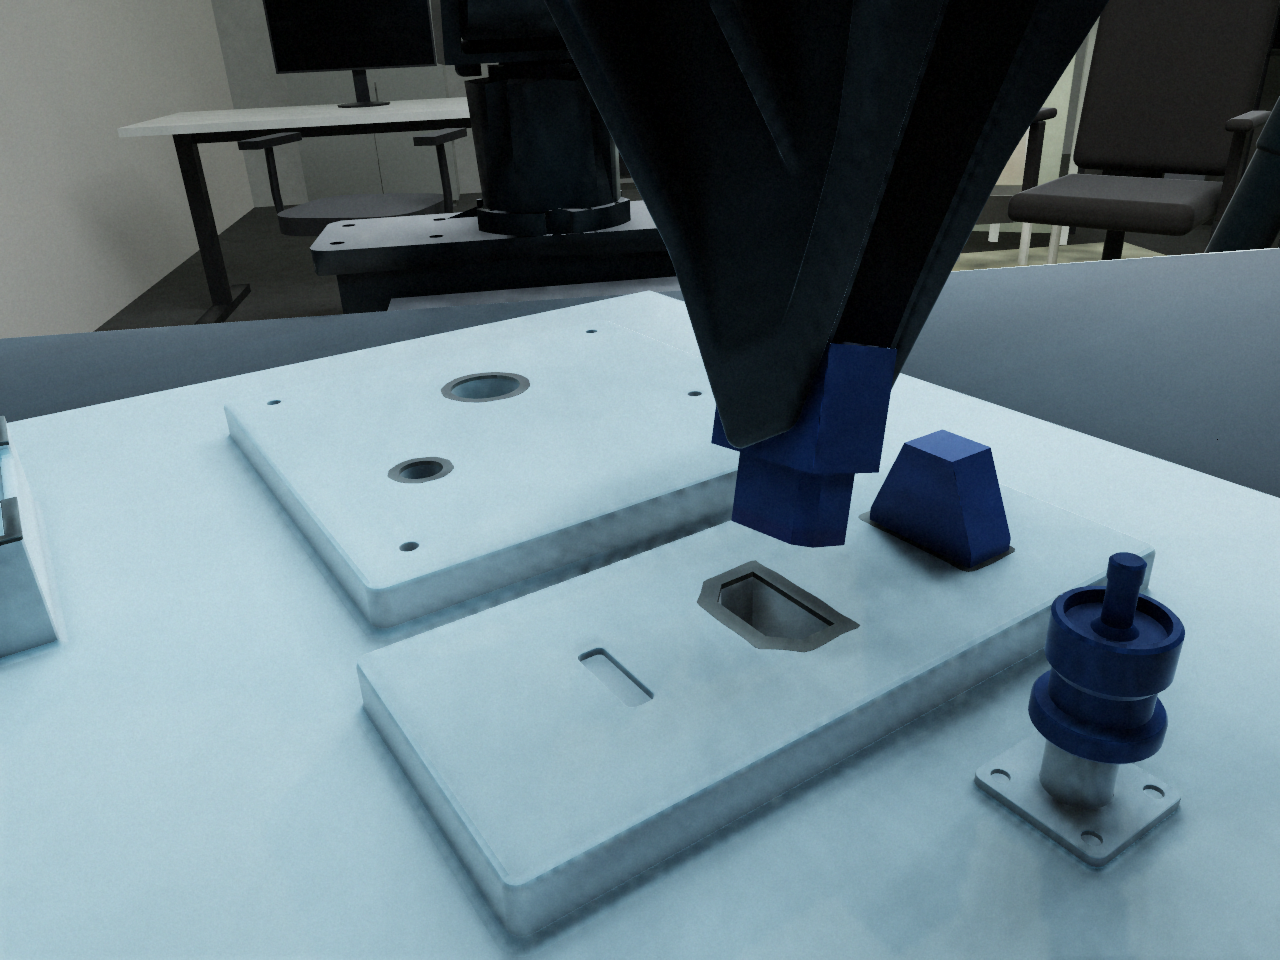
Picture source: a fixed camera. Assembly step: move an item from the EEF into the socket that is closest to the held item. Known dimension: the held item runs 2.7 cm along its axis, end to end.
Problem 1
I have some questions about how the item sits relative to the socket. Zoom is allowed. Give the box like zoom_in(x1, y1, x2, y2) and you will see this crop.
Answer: zoom_in(510, 320, 950, 760)
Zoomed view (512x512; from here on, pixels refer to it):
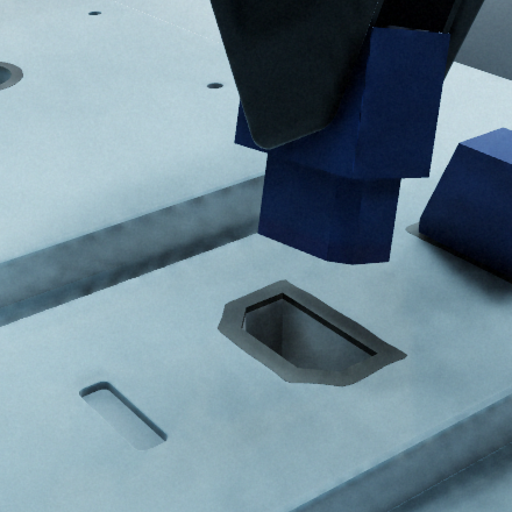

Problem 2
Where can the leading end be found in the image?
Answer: [316, 245]

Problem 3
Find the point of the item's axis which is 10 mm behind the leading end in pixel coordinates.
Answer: [327, 163]

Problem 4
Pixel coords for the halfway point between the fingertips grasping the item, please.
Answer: [345, 135]

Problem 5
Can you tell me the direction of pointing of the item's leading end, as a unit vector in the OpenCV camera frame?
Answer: [-0.11, 0.98, 0.19]

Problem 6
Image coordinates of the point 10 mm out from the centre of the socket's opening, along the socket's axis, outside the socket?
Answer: [300, 266]

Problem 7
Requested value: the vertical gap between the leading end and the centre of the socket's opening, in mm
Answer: 14.6 mm

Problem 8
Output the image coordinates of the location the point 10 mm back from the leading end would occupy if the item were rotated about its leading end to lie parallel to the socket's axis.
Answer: [317, 169]

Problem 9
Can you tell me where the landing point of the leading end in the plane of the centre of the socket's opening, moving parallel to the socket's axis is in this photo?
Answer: [313, 348]

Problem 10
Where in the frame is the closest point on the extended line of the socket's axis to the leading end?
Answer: [300, 233]

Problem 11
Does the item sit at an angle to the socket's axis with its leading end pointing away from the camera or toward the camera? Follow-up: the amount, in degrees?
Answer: toward, 16 degrees

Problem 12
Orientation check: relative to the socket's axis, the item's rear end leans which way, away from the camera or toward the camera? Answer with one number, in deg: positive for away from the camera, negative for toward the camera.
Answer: 16

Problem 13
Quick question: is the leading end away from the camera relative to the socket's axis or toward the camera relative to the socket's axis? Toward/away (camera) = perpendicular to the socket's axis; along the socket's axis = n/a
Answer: toward

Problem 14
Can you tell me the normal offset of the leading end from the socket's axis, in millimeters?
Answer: 3.6 mm
